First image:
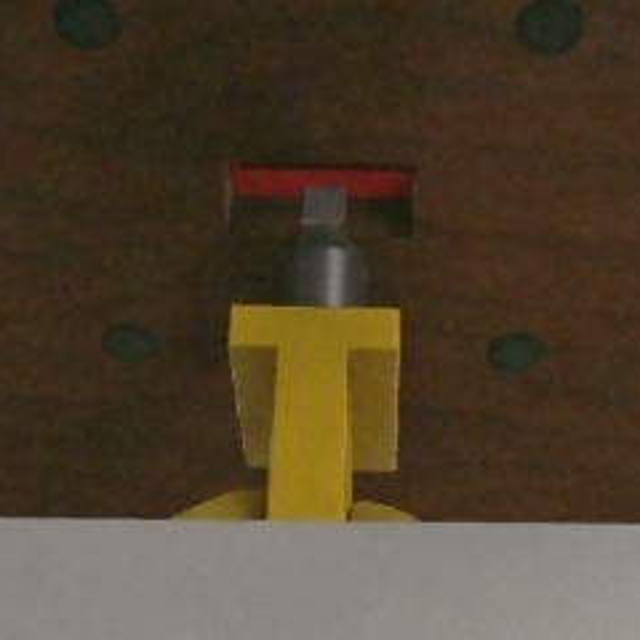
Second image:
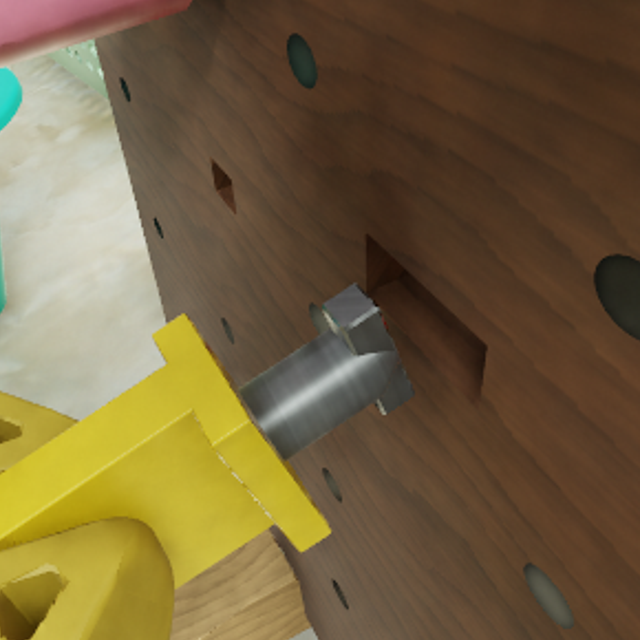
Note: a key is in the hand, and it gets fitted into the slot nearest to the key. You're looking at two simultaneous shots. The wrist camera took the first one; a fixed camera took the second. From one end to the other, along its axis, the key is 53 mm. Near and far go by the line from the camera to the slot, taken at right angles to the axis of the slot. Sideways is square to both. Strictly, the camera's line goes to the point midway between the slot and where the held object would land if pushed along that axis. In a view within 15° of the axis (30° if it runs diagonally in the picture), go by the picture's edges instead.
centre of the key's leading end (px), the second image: (387, 340)
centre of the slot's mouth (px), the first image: (319, 199)
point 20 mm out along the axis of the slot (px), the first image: (309, 350)
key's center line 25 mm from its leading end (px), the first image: (313, 478)
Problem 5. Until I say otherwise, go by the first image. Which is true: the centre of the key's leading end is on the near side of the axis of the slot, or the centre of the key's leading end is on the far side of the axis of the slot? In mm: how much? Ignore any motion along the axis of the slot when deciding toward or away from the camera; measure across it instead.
far side, 0.4 mm
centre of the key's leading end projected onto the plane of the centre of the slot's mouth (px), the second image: (424, 323)
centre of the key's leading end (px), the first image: (325, 233)
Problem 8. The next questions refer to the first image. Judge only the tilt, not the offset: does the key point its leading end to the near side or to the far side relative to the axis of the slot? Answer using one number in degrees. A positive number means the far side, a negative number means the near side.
-16
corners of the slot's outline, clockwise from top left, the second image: (365, 231), (488, 347), (480, 409), (366, 291)
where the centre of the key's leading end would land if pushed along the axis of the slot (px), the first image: (327, 203)
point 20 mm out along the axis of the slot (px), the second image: (239, 397)
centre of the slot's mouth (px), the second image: (419, 315)
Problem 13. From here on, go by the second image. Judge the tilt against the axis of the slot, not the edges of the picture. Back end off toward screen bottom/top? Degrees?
Toward screen bottom, 9°
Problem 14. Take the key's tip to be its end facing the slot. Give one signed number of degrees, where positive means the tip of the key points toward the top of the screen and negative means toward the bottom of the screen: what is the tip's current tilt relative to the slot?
9
